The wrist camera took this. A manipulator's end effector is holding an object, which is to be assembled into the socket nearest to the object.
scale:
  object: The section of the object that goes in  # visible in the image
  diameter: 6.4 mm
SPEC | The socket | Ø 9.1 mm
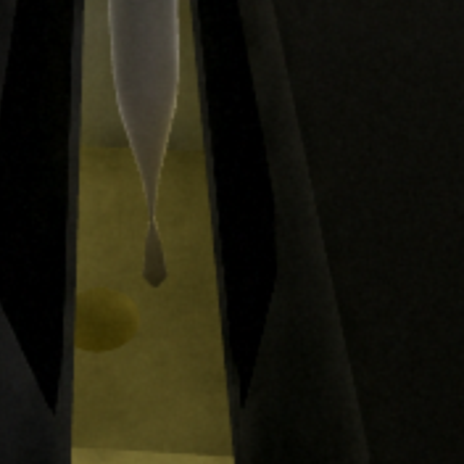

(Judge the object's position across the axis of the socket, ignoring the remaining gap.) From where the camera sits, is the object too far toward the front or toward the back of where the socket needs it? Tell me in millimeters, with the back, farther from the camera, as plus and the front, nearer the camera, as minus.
+2.6 mm
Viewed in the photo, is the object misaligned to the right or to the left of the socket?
Right
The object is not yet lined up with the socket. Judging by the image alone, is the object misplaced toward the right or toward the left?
Toward the right
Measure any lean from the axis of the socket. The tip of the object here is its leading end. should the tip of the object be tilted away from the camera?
no
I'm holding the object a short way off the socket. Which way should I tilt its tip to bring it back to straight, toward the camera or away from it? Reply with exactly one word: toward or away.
toward
